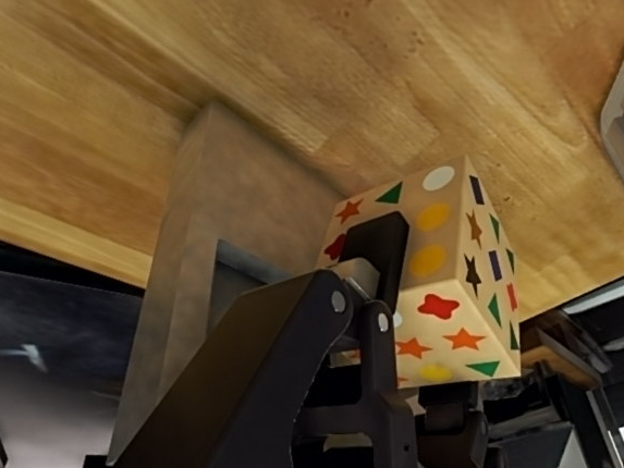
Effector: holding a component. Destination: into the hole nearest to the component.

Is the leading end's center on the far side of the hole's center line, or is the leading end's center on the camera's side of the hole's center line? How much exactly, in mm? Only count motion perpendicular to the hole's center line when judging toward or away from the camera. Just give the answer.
far side, 26.0 mm
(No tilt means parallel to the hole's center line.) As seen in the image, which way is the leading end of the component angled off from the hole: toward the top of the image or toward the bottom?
top
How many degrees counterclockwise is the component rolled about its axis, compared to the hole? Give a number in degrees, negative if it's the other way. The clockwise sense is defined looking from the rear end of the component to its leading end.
-12
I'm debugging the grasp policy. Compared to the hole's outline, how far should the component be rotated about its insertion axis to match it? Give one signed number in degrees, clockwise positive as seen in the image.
-12°
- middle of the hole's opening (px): (280, 332)
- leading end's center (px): (357, 298)
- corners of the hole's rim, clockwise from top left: (217, 236), (332, 295), (340, 423), (198, 390)
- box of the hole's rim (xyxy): [198, 236, 340, 423]
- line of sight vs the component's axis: 58°
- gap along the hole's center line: 22.4 mm
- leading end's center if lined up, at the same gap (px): (319, 308)
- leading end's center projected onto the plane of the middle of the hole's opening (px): (320, 319)
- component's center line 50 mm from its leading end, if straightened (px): (461, 238)
